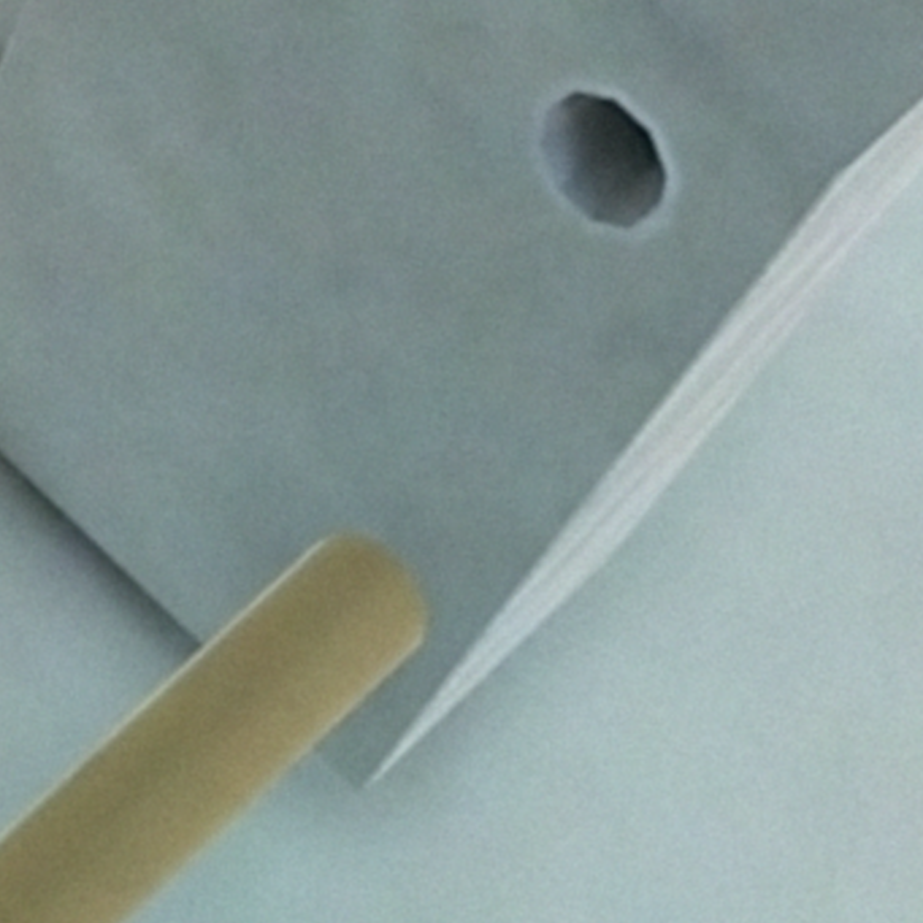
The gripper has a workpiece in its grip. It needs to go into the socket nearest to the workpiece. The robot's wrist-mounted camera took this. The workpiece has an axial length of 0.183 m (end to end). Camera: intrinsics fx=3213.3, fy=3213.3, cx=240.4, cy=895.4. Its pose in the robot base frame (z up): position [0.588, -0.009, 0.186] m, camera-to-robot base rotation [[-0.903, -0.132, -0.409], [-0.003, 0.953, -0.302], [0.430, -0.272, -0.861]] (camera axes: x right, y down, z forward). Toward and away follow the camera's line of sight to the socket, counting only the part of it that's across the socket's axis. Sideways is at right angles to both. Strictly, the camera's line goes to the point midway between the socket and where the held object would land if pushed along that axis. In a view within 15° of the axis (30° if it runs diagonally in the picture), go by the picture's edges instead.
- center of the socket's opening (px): (603, 160)
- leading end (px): (368, 593)
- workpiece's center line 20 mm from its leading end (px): (104, 840)
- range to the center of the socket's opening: 16.9 cm
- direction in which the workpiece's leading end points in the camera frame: [0.60, -0.59, 0.55]
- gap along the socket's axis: 28.7 mm
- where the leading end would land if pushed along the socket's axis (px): (707, 285)
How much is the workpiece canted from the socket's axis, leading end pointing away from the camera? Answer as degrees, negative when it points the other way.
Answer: 3
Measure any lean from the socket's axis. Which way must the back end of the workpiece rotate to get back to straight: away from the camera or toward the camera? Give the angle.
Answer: Away from the camera, 3°
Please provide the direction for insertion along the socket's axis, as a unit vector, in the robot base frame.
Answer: [-0.69, -0.72, 0.00]
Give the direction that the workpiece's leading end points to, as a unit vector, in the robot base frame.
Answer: [-0.68, -0.73, -0.06]
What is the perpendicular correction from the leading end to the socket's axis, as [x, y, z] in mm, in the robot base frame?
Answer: [6.0, -5.8, -0.1]
